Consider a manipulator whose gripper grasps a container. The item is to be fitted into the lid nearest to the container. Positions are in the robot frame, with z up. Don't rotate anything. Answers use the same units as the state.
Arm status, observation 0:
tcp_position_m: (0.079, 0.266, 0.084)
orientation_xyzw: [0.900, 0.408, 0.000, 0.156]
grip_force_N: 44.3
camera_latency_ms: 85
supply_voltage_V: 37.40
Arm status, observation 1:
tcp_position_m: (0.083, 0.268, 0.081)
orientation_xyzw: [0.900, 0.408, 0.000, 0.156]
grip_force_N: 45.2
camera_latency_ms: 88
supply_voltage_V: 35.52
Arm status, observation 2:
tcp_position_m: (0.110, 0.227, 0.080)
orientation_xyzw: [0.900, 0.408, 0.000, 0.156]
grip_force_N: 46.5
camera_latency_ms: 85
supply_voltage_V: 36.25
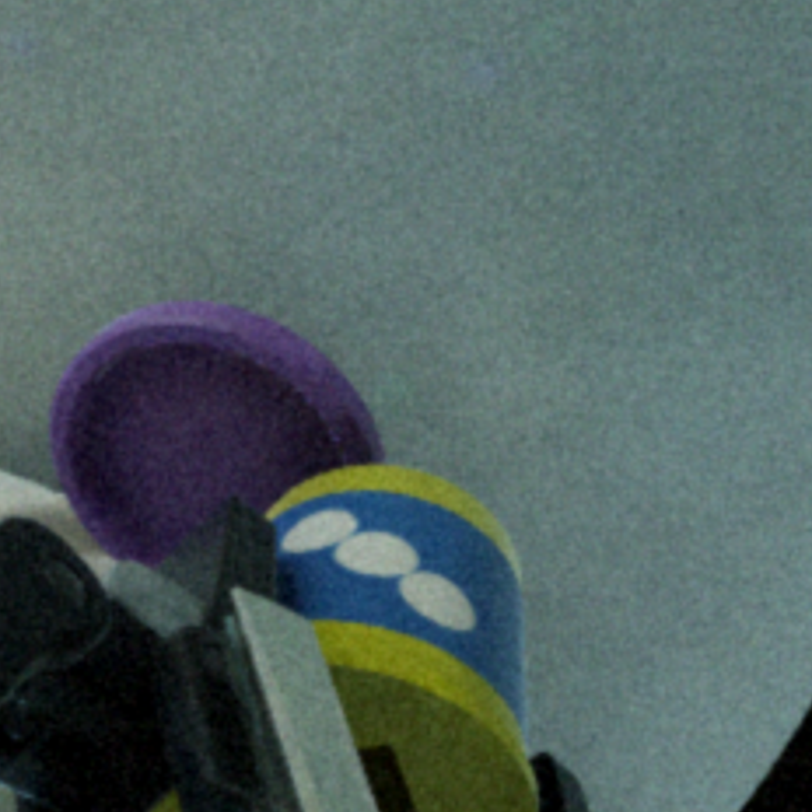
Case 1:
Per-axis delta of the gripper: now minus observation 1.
(0.027, -0.041, -0.001)
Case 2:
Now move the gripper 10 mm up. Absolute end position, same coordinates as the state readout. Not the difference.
(0.110, 0.227, 0.090)
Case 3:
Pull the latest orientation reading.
[0.900, 0.408, 0.000, 0.156]
